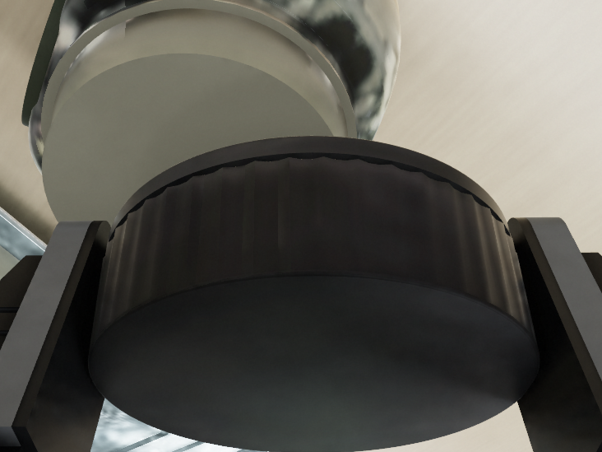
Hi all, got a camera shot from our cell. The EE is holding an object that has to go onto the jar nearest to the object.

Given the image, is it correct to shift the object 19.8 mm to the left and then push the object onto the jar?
No. Swing the object's rear end 14 deg toward the viewer, pivoting on its leading end. Then make that move, and push it straight on.
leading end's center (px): (306, 270)
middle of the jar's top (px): (195, 192)
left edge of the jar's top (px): (41, 185)
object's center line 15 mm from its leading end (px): (308, 357)
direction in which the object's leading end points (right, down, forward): [0.01, -0.78, 0.62]
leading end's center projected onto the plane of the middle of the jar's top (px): (302, 200)
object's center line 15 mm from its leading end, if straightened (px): (311, 344)
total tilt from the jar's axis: 14 deg
